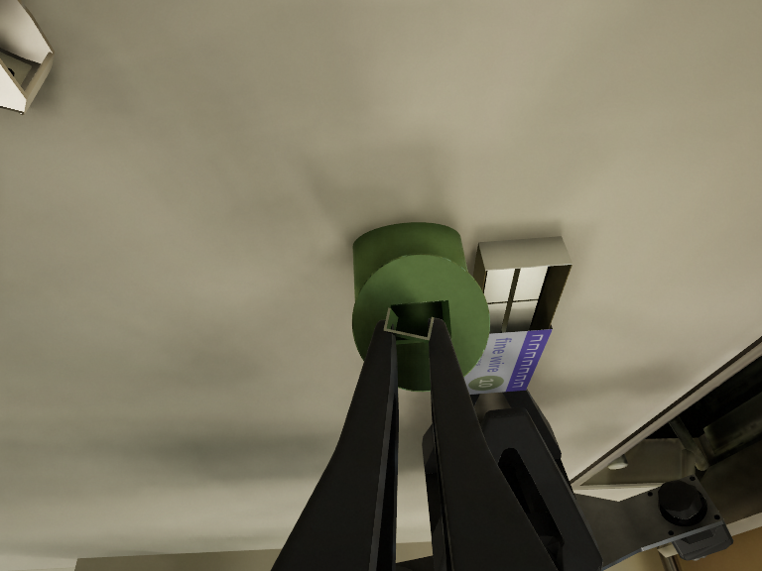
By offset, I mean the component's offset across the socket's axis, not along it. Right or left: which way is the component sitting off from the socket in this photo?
left
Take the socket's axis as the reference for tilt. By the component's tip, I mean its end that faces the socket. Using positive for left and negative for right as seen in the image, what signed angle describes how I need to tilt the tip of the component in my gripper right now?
5.0°
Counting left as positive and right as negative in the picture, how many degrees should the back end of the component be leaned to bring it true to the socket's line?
-5.0°
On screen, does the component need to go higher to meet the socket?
Yes
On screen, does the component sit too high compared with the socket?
No
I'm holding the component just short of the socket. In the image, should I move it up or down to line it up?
up
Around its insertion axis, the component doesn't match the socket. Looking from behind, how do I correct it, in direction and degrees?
Counter-clockwise by 16.7°
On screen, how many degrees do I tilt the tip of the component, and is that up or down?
5.3°, up
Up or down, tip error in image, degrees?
Down 5.3°
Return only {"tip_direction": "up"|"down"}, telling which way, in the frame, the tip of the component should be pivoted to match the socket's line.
{"tip_direction": "up"}
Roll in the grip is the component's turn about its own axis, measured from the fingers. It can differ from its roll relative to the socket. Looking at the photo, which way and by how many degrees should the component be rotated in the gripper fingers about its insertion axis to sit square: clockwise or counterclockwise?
counterclockwise, 14.1°
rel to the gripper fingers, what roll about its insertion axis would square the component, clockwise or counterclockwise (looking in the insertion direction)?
counterclockwise
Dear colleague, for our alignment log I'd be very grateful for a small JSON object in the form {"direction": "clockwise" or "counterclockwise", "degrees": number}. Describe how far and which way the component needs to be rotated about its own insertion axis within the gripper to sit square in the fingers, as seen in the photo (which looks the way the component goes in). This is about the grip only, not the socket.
{"direction": "counterclockwise", "degrees": 14.1}
